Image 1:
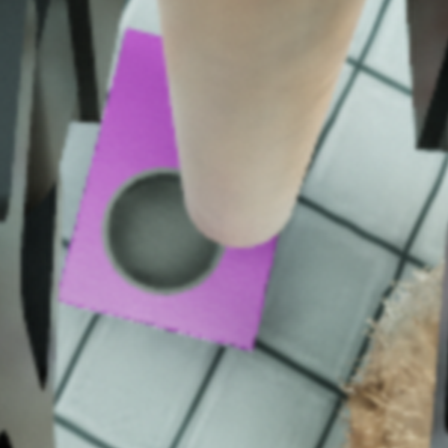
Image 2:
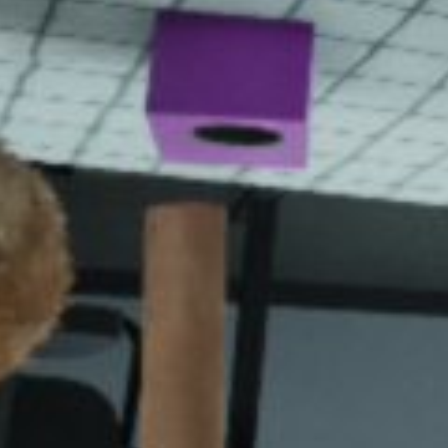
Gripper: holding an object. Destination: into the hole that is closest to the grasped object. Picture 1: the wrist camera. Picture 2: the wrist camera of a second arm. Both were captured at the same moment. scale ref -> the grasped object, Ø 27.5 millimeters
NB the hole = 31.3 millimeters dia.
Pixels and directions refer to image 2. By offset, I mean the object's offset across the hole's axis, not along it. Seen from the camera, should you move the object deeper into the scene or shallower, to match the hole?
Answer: Shallower

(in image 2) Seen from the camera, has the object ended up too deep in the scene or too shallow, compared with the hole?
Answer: Too deep

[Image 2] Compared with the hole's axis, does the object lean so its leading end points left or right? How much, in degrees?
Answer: left, 5.1°

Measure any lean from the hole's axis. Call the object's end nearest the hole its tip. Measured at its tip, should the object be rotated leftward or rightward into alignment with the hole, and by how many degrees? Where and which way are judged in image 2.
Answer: Rightward, 5.1°

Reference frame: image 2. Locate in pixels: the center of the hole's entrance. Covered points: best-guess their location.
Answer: [237, 135]

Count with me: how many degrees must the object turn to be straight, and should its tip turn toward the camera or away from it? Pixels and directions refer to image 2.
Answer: 3.3 degrees, away from the camera.

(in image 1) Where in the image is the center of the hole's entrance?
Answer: [164, 230]

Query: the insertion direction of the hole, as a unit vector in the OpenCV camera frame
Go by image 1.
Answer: [0.00, 0.23, 0.97]

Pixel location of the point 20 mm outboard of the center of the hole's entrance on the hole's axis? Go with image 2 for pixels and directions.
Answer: [232, 189]

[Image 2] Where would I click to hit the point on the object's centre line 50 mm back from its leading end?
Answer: [183, 347]

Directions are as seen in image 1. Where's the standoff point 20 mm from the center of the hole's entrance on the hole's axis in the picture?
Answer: [166, 223]

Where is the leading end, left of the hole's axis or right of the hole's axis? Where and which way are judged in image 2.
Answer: left

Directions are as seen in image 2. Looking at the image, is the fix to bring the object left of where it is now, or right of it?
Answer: The fix is to bring it right.

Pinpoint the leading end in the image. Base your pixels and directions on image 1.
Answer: [239, 193]

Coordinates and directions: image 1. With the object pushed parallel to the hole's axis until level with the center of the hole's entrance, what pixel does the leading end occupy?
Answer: [230, 205]

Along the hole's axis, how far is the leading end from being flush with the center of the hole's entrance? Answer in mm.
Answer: 25.3 mm

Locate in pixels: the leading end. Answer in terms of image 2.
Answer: [185, 207]

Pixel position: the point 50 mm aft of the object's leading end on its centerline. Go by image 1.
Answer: [244, 143]

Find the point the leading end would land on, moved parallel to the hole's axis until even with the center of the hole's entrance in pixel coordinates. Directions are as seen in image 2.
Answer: [193, 139]
